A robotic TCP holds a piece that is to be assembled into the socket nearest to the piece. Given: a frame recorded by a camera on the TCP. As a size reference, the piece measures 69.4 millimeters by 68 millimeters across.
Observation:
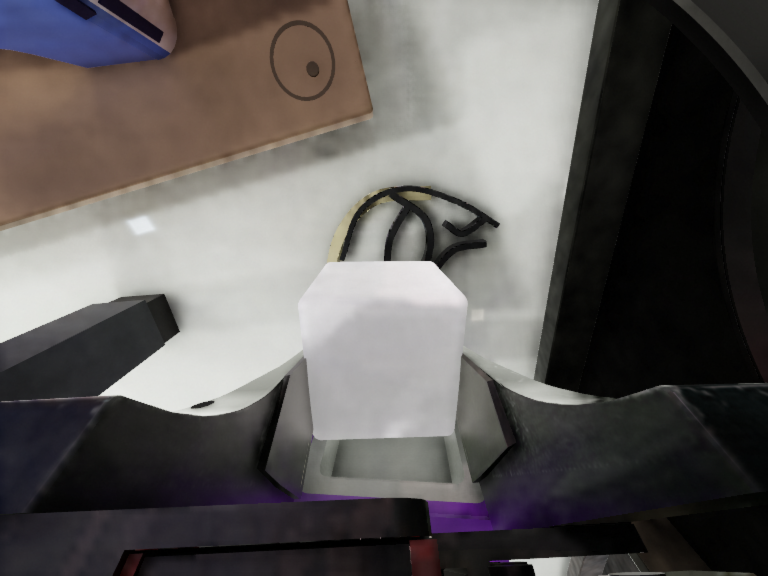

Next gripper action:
Swing the piece's tail end 3° toward the camera, pivoting on its leading end. Twist it 5° clockwise, as seen from its tail end. Move the piece 0.0063 m right and 0.0057 m toward the camera. Then push it straight in.

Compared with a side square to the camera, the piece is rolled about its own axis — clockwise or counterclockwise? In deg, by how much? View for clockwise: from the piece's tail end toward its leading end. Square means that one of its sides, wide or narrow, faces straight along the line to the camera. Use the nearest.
1° counterclockwise
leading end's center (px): (382, 393)
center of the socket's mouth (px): (392, 419)
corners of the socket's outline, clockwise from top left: (344, 377), (443, 381), (466, 484), (317, 475)
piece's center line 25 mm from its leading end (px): (382, 357)
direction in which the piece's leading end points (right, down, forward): [0.00, 0.95, 0.32]
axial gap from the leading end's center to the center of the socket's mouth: 0.0145 m
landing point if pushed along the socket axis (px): (382, 411)
